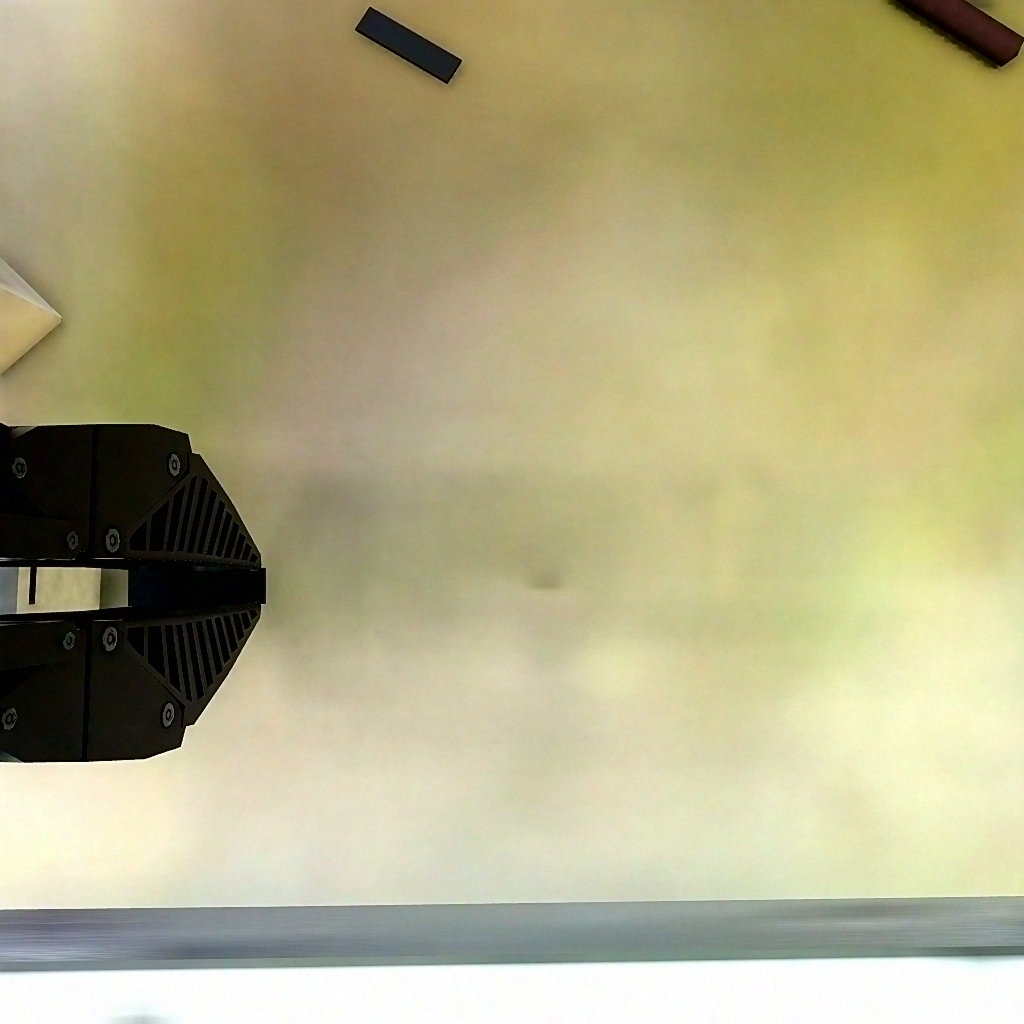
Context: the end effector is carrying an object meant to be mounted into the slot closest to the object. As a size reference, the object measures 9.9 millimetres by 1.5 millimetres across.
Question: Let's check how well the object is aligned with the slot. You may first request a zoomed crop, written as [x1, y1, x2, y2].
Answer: [0, 370, 390, 760]
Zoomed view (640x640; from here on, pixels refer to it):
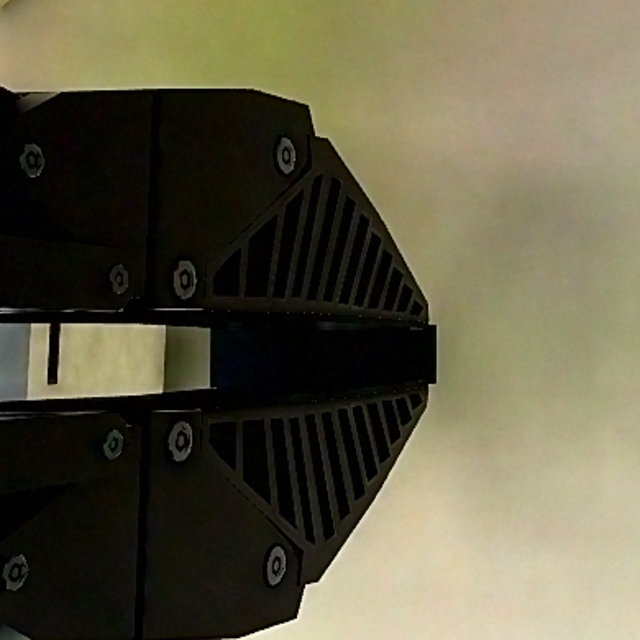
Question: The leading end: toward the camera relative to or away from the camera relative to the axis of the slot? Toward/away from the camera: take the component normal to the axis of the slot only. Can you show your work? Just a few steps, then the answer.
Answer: Leading end at [212, 357], slot at [54, 347]
Gap along the axis ≈ 28.5 mm
Pushed straight in, it lands at [39, 358]
Its miss has a component of 13.9 px toward the camera
Scale that way ≈ 3.66 px/mm
Offset = 13.9 / 3.66 = 3.8 mm
Answer: toward
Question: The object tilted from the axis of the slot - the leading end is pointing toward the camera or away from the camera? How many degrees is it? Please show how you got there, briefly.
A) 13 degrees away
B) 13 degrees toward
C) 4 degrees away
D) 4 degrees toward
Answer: If it were straight, the object would be seen about 65° from end-on
It's seen about 61° from end-on
Its tail end leans 65 - 61 = 4° toward the camera, so its leading end points away from the camera
Answer: C
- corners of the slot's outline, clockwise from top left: [51, 315], [60, 315], [56, 379], [47, 379]
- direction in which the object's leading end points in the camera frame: [-1.00, 0.02, 0.03]
